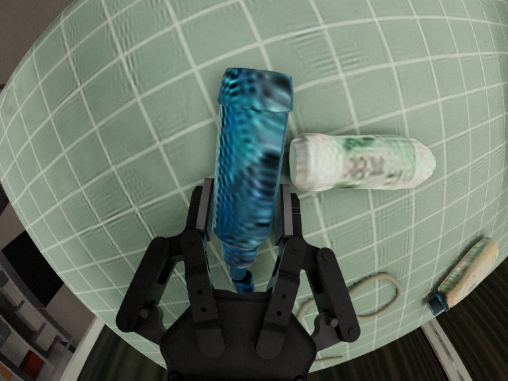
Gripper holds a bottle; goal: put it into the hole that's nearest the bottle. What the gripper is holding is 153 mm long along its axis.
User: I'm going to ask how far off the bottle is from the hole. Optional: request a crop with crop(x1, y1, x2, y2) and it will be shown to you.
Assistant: crop(180, 210, 280, 310)
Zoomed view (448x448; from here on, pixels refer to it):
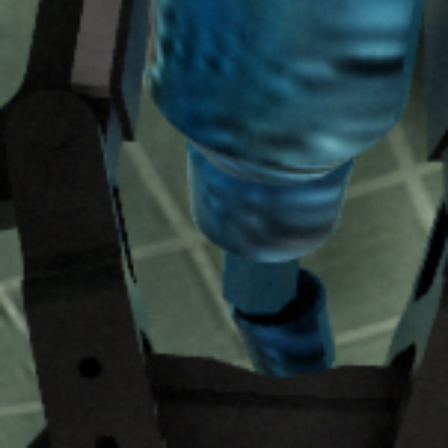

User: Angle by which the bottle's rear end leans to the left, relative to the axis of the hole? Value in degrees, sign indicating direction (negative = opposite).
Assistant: -14

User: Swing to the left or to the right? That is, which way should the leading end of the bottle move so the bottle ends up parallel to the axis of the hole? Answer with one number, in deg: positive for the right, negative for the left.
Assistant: 14

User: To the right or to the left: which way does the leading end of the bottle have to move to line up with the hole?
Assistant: right

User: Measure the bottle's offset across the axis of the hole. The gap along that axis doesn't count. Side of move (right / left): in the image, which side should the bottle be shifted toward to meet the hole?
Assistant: Right

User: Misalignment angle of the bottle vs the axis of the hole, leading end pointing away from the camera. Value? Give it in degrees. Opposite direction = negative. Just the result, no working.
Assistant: 9

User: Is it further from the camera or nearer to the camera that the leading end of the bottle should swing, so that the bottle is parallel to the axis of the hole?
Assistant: nearer
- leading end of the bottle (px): (257, 286)
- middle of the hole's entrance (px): (276, 295)
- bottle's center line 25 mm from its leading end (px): (266, 194)
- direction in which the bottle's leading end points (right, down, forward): [-0.11, 0.88, 0.47]
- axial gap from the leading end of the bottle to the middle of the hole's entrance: 3 mm
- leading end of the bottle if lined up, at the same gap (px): (273, 283)
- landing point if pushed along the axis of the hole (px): (261, 297)
